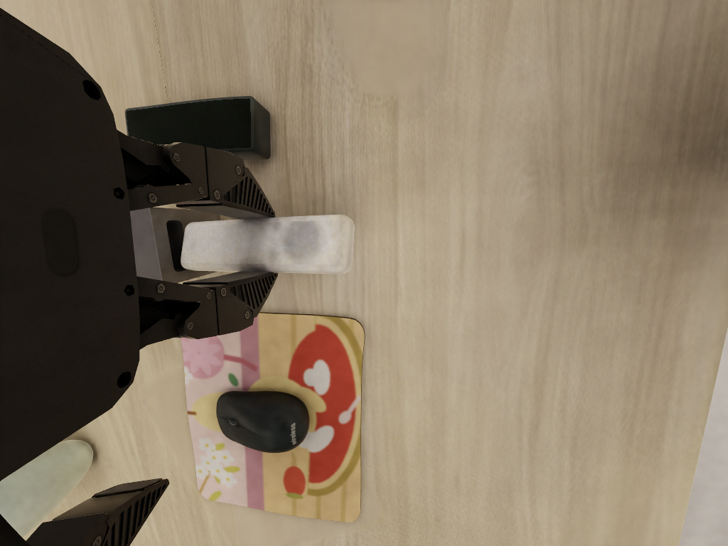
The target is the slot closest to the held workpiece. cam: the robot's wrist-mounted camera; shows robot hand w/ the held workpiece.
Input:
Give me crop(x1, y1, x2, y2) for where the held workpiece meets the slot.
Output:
crop(160, 130, 390, 360)
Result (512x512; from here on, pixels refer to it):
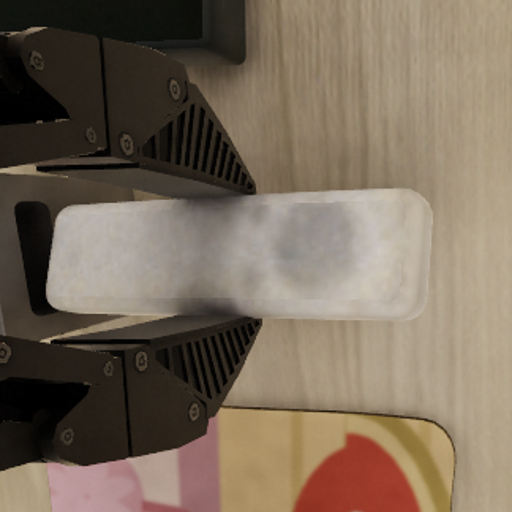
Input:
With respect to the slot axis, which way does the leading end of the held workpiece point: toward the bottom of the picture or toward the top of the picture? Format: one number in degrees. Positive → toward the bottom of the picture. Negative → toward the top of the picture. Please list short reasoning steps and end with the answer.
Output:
Leading end at (62, 259)
50 mm back along its center line: (168, 257)
If it were straight, that would be at (187, 256)
The difference has a component of 0.8 px toward the bottom of the picture
At about 2.86 px/mm, that's 0.8 / 2.86 = 0.3 mm
Its rear end leans asin(0.3 / 50) = 0° that way
Final answer: 0
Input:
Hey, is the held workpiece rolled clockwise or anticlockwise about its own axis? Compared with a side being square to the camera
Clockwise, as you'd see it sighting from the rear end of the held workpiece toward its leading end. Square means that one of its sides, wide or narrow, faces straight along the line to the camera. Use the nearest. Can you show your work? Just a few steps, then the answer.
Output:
Across its leading end, its midline runs from (55, 302) to (68, 216)
Square to the camera, that would run from (65, 303) to (58, 214)
So it's rolled about 14° clockwise
Final answer: clockwise
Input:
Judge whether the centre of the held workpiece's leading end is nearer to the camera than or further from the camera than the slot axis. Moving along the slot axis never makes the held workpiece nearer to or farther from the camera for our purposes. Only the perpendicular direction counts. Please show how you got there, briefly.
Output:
Leading end at (62, 259), slot at (40, 258)
Gap along the axis ≈ 4.2 mm
Pushed straight in, it lands at (52, 259)
Its miss has a component of 11.7 px further from the camera
Scale that way ≈ 2.16 px/mm
Offset = 11.7 / 2.16 = 5.4 mm
Final answer: further
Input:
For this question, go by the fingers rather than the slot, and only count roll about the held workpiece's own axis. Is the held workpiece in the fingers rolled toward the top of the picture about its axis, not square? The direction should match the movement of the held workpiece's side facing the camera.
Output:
yes
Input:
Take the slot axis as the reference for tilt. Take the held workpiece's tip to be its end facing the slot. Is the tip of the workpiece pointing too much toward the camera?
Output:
No
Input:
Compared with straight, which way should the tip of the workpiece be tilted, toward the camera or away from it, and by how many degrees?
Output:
Toward the camera, 12°
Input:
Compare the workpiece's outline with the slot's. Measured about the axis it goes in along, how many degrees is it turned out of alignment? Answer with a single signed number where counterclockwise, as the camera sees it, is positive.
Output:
-19 degrees
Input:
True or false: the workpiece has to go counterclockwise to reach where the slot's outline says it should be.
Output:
True.
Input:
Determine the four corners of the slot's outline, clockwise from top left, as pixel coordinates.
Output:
(12, 200), (48, 201), (65, 310), (32, 318)
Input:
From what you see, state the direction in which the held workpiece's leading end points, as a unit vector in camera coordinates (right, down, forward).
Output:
[-0.95, -0.02, 0.32]
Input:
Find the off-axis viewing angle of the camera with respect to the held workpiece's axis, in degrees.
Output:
38 degrees
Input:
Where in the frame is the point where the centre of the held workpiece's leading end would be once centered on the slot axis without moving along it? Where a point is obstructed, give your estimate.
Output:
(50, 258)
